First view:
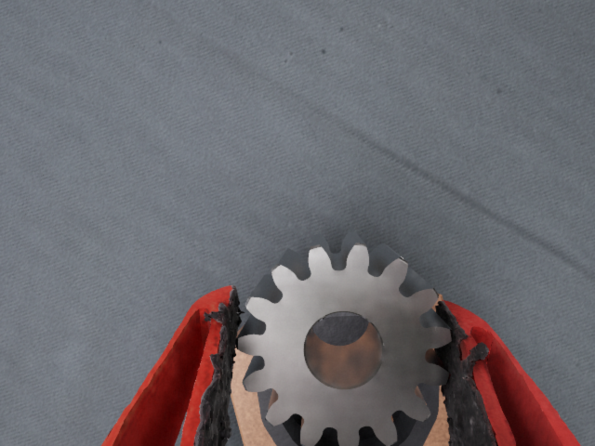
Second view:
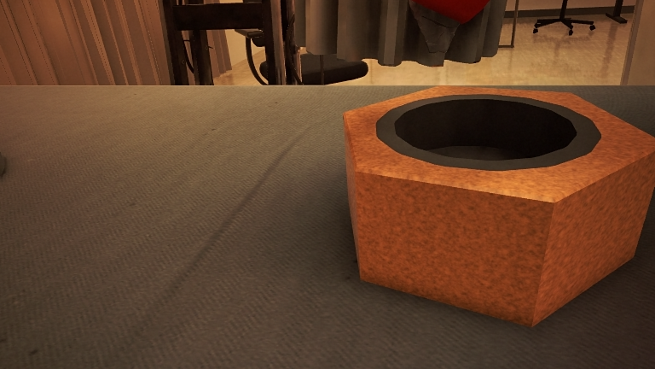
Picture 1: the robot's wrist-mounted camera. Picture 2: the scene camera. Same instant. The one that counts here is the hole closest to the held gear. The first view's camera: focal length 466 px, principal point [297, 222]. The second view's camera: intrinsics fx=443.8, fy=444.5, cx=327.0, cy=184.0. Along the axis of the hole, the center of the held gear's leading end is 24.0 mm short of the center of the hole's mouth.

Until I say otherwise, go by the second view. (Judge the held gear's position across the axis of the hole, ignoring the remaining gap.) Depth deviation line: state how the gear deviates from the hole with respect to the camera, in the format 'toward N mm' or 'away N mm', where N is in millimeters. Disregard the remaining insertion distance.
toward 16.5 mm
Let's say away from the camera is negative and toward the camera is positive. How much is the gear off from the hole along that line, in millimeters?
+16.5 mm
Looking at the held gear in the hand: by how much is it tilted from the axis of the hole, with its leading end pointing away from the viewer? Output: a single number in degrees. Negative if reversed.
-1
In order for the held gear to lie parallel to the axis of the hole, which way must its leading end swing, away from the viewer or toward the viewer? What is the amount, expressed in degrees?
away, 1°
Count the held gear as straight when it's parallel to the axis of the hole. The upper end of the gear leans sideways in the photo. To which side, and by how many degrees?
Right, 5°
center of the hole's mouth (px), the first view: [347, 390]
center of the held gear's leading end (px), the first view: [339, 315]
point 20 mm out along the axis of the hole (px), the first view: [354, 415]
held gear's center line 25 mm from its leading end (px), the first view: [343, 349]
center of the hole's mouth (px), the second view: [480, 124]
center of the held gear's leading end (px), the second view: [393, 45]
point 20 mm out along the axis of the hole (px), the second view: [486, 45]
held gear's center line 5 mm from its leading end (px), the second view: [395, 20]
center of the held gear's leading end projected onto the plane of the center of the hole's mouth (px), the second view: [394, 148]
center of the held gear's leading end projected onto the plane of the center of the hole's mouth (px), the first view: [334, 302]
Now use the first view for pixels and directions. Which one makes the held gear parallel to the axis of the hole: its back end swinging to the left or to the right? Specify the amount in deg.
right, 1°
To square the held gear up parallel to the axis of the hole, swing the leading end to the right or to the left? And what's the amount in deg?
left, 1°
